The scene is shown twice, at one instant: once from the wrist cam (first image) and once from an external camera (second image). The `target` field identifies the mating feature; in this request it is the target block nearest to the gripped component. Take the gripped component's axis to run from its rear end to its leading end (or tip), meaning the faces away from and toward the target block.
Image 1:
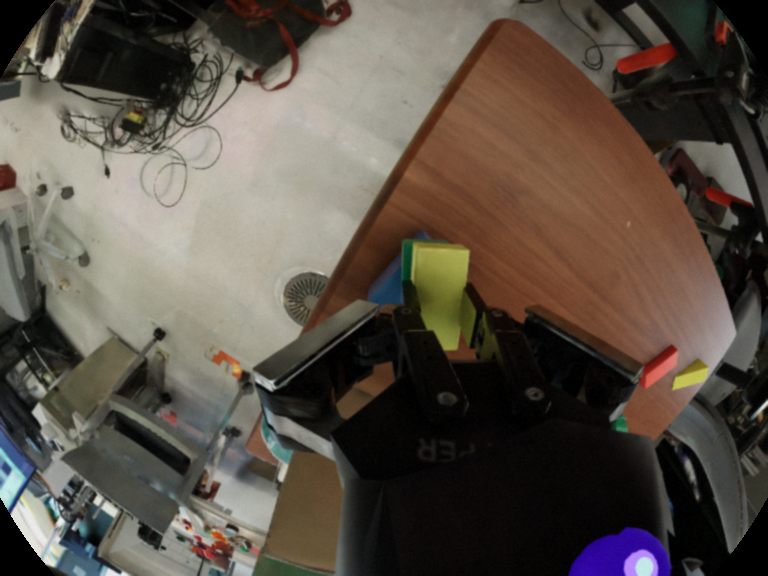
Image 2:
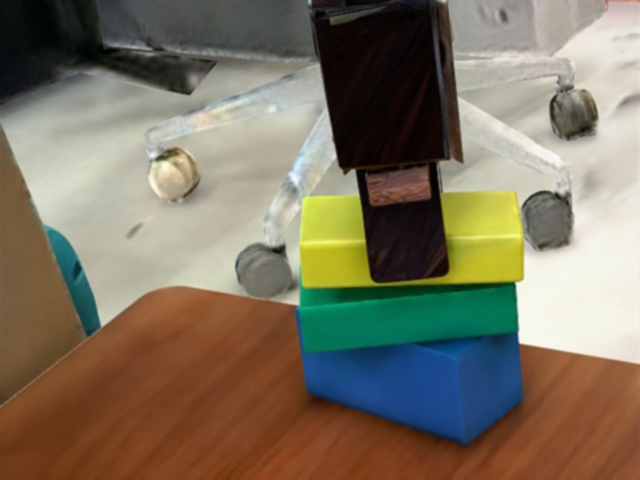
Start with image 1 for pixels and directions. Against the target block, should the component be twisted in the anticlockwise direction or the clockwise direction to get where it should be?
anticlockwise
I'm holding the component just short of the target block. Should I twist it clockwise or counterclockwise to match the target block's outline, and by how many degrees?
Counterclockwise, 1.8 degrees.
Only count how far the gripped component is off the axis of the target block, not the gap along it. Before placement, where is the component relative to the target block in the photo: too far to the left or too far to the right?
It's too far to the right.
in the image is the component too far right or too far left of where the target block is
too far right
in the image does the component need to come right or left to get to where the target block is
left
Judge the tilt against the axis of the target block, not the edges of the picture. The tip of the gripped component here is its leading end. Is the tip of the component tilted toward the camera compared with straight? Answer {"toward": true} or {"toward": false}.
{"toward": false}
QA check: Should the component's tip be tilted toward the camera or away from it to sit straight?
The tip should be tilted 3.4° toward the camera.
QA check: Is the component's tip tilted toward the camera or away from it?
The tip is tilted 3.4° away from the camera.
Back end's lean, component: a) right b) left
a
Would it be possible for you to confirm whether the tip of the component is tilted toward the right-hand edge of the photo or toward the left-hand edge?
It is tilted toward the left-hand edge.
